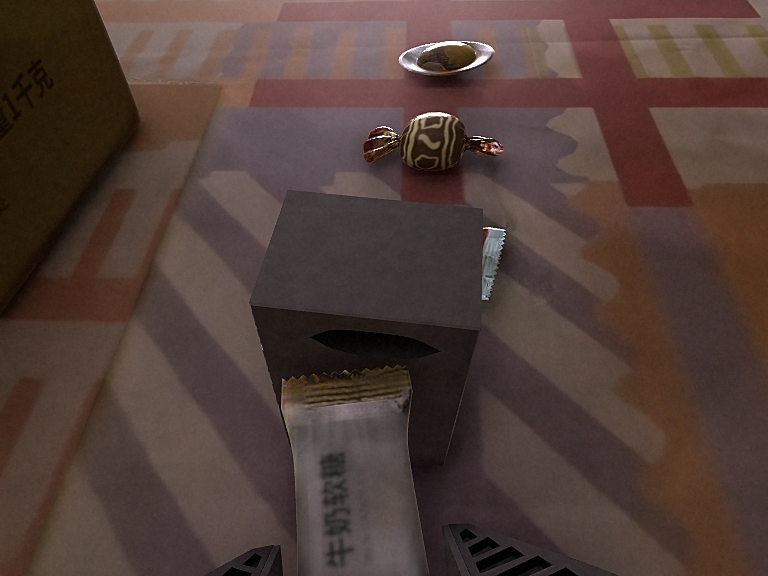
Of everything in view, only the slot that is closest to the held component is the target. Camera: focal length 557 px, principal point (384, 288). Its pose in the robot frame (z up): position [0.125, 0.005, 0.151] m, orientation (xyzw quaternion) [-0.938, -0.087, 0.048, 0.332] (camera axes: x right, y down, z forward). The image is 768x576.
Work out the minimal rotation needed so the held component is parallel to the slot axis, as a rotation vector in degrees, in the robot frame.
[-4, 0, -14]

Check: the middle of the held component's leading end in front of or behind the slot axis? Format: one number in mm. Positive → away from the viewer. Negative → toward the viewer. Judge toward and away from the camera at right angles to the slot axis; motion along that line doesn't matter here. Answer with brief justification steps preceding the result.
Leading end at (345, 370), slot at (374, 345)
Gap along the axis ≈ 4.1 mm
Pushed straight in, it lands at (348, 352)
Its miss has a component of 12.2 px away from the viewer
Scale that way ≈ 2.66 px/mm
Offset = 12.2 / 2.66 = 4.6 mm
Answer: 4.6

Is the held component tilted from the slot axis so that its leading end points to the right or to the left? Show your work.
Leading end at (345, 370)
30 mm back along its center line: (360, 529)
If it were straight, that would be at (315, 526)
The difference has a component of 44.8 px to the right
At about 5.98 px/mm, that's 44.8 / 5.98 = 7.5 mm
Its tail end leans asin(7.5 / 30) = 14° that way, so its leading end points to the left
Answer: Left

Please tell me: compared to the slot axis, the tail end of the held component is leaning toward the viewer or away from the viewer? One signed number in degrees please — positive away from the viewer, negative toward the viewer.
1

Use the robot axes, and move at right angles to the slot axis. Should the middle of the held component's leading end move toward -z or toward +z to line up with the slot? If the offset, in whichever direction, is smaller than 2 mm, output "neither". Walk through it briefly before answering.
Move to the right ≈ 4.9 mm, along [0.98, 0.07, -0.16]
Move away from the viewer ≈ -4.6 mm, along [-0.16, -0.01, -0.99]
z: 4.9 × -0.16 + -4.6 × -0.99 = 3.8 mm
Answer: +z

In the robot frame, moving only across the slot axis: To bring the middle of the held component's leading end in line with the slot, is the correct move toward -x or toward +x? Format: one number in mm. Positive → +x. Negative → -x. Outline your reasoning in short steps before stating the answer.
Move to the right ≈ 4.9 mm, along [0.98, 0.07, -0.16]
Move away from the viewer ≈ -4.6 mm, along [-0.16, -0.01, -0.99]
x: 4.9 × 0.98 + -4.6 × -0.16 = 5.5 mm
Answer: 5.5

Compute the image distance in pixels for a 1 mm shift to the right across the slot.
5.0

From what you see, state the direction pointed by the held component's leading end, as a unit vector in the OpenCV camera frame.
[-0.13, -0.80, 0.58]

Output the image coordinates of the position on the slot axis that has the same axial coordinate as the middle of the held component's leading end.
(371, 362)
